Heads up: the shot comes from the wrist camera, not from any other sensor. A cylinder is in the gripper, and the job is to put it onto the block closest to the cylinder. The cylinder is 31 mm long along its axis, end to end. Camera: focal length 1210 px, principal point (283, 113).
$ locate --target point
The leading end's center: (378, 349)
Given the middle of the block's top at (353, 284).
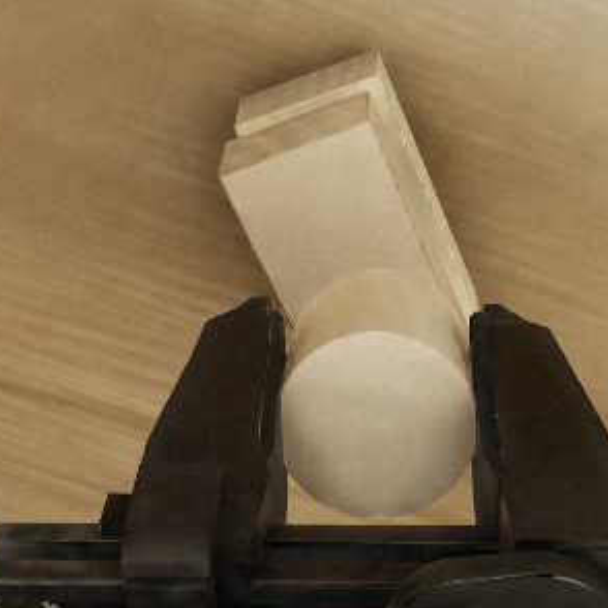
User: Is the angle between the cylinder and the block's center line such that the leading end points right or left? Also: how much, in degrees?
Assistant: 1.0° right
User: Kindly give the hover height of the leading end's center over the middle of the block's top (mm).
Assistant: 25.7
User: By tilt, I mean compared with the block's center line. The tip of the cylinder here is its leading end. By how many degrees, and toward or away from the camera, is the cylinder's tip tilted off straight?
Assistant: 13.6 degrees, away from the camera.
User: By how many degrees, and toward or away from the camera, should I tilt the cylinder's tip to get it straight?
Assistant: 13.6 degrees, toward the camera.
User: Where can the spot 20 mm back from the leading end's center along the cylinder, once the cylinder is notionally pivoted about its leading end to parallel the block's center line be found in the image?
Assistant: (380, 423)
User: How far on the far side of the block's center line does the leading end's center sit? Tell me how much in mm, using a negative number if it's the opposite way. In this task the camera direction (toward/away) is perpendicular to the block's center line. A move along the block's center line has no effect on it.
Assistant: -2.7
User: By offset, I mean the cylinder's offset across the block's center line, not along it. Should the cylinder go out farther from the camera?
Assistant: Yes
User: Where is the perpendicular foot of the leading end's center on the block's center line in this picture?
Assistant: (353, 363)
